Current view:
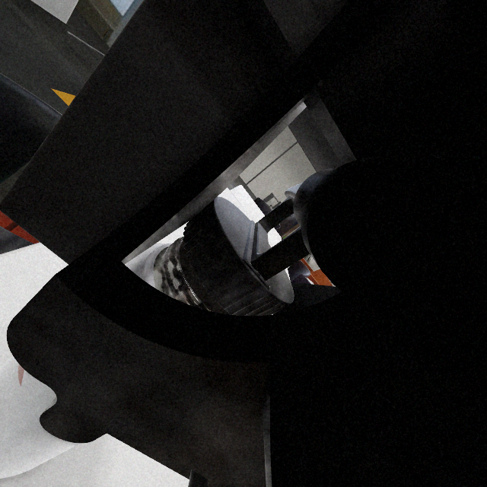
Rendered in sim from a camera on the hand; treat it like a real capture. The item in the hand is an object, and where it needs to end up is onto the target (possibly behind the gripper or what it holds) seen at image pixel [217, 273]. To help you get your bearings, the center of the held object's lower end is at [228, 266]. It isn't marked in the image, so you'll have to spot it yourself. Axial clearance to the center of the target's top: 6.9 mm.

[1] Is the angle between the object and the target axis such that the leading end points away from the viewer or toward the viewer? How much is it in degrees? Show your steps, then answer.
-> If it were straight, the object would be seen about 65° from end-on
It's seen about 66° from end-on
Its rear end leans 66 - 65 = 1° away from the viewer, so its leading end points toward the viewer
Final answer: 1° toward

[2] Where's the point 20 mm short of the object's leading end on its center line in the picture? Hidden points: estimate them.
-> [255, 247]

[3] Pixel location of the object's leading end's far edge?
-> [243, 256]

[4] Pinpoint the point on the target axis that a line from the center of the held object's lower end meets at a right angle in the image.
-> [226, 267]

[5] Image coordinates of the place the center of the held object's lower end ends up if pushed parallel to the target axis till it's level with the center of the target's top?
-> [219, 273]
